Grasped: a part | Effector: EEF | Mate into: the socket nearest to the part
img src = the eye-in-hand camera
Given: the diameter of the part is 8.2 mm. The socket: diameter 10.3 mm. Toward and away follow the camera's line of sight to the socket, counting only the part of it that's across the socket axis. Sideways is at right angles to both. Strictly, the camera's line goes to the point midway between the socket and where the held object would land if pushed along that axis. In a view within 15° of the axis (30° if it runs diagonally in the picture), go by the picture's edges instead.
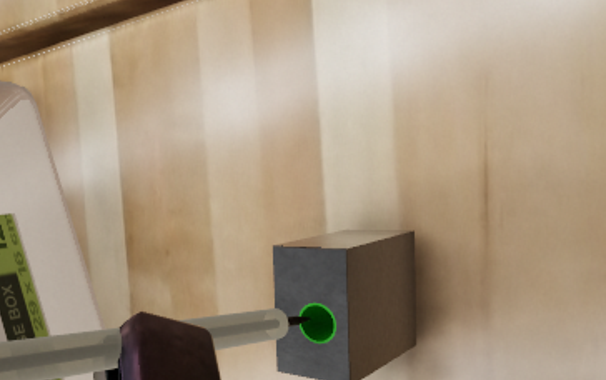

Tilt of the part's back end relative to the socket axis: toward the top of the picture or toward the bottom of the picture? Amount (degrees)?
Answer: 7.5 degrees up
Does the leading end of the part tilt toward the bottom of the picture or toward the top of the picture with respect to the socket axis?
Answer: Down
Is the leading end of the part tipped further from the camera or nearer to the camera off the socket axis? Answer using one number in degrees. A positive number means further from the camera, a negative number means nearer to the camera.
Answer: -1.6
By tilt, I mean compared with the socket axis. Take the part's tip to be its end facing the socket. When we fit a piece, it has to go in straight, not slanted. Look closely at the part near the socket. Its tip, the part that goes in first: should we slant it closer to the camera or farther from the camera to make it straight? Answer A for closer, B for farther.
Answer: B
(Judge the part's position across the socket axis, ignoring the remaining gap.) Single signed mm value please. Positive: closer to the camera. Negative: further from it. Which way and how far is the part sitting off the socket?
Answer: -1.5
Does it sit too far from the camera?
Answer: Yes.
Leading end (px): (309, 318)
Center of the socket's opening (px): (317, 323)
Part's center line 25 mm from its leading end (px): (254, 326)
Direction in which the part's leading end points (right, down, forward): [0.74, 0.02, 0.68]
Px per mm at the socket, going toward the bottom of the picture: 3.6
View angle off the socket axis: 31.2 degrees
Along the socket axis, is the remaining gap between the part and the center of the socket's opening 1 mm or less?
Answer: Yes
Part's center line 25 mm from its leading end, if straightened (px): (261, 338)
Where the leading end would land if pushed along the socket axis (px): (309, 318)
